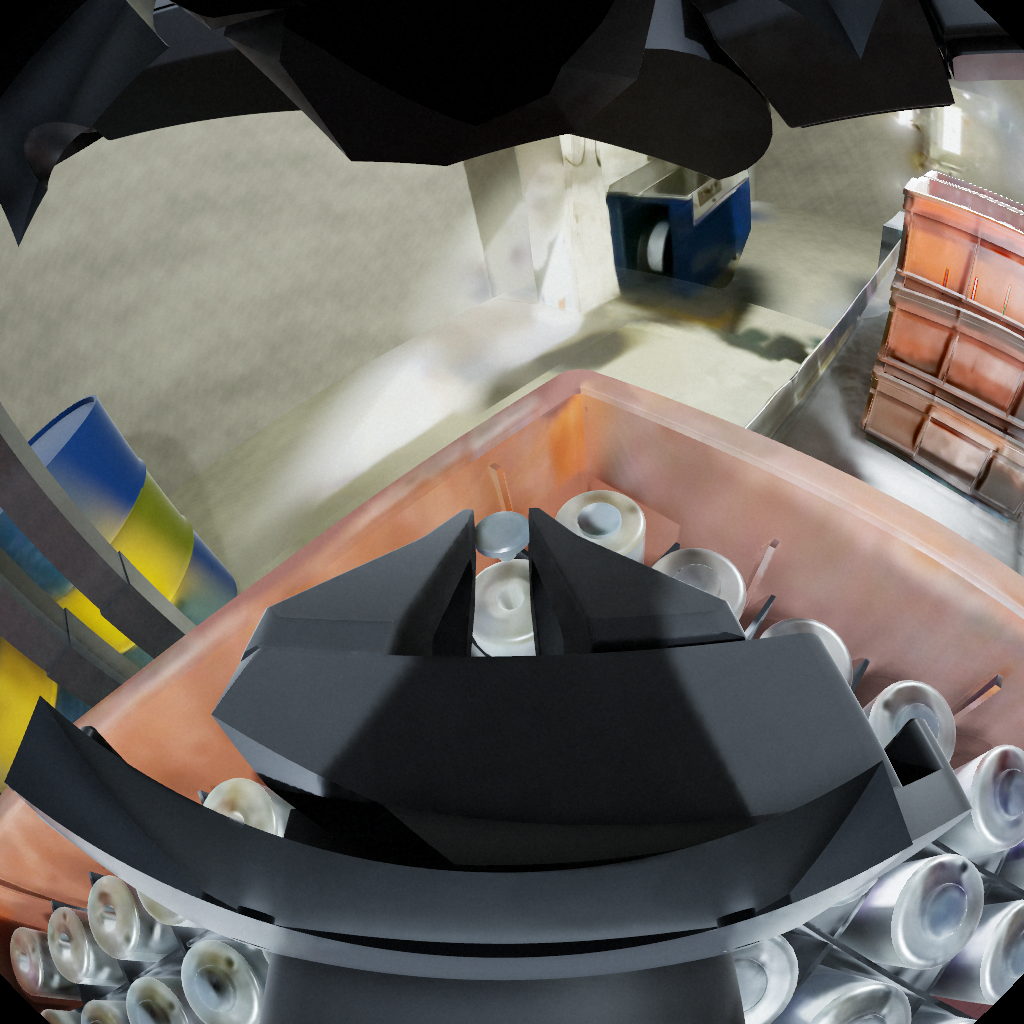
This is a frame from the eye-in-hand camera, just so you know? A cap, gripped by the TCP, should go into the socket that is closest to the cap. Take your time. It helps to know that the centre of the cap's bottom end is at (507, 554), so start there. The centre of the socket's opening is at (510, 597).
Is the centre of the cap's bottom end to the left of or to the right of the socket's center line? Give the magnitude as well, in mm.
right, 3.1 mm

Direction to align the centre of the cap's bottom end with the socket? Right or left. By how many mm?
left, 3.1 mm
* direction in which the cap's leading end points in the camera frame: [0.17, 0.74, 0.65]
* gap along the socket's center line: 25.6 mm

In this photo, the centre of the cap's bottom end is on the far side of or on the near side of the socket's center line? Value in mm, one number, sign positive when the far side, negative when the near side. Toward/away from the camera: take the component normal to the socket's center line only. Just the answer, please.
-3.7

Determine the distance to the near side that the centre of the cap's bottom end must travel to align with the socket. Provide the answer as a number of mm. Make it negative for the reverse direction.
-3.7
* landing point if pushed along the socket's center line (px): (522, 604)

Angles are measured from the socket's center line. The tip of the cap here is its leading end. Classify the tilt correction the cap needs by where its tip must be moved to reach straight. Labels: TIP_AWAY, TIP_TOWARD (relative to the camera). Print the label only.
TIP_AWAY

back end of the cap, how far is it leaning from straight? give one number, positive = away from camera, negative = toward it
+4°
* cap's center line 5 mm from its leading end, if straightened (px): (503, 543)
